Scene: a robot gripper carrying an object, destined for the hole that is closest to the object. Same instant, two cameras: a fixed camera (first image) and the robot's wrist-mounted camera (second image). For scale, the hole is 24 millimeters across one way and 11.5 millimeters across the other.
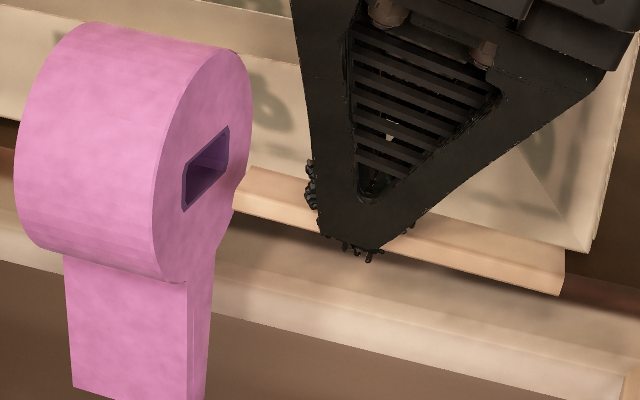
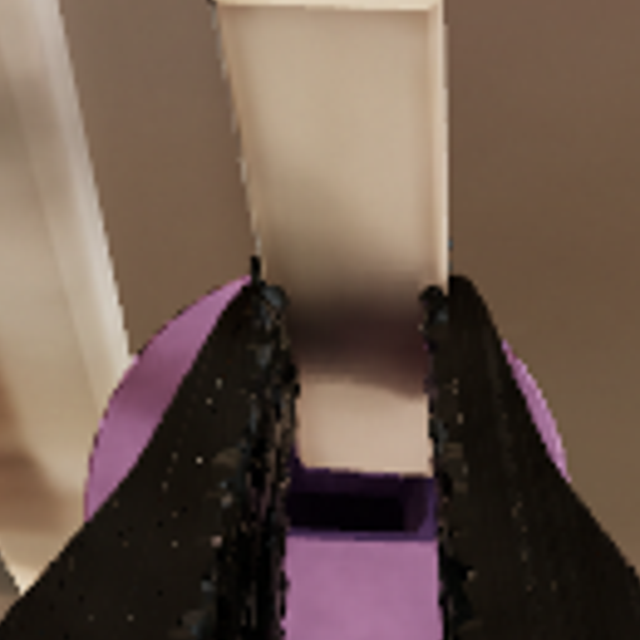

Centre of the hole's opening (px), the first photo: (206, 167)
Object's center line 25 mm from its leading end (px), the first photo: (339, 212)
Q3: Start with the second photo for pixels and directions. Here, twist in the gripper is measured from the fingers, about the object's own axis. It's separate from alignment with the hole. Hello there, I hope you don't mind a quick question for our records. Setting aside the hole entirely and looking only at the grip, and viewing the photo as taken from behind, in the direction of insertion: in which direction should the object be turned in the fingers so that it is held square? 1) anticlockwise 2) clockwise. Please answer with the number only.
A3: 1
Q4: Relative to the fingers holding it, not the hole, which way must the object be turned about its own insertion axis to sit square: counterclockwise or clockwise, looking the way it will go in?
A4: Counterclockwise
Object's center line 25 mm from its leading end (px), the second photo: (363, 341)
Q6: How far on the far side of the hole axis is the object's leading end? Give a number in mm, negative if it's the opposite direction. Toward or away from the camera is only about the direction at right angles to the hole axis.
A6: 1.5
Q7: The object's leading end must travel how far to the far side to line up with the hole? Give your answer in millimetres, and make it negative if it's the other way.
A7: -1.5
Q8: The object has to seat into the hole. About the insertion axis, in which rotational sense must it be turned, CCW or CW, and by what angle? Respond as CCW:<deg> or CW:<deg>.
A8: CCW:5
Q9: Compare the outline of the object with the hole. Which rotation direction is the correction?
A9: Counterclockwise
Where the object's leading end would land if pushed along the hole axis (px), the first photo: (199, 176)
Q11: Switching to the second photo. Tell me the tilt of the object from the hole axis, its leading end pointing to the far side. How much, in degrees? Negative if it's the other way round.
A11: -4
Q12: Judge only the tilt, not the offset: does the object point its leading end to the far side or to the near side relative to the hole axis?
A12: Near side
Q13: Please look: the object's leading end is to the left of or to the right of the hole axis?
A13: Right
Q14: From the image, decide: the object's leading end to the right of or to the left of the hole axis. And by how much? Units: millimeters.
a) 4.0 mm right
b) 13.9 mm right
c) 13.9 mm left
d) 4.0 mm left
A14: a
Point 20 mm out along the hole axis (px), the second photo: (345, 425)
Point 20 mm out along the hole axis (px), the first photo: (279, 185)
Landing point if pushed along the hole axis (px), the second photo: (365, 480)
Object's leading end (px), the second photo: (375, 448)
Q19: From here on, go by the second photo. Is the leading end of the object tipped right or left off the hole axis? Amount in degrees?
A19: 10° right
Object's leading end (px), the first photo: (242, 186)
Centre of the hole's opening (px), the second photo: (331, 482)
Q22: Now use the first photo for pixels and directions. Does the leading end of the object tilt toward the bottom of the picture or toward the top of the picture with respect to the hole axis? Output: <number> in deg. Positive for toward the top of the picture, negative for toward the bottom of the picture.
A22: 1
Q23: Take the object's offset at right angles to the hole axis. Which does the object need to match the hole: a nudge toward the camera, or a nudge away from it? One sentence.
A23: It needs a nudge away from the camera.
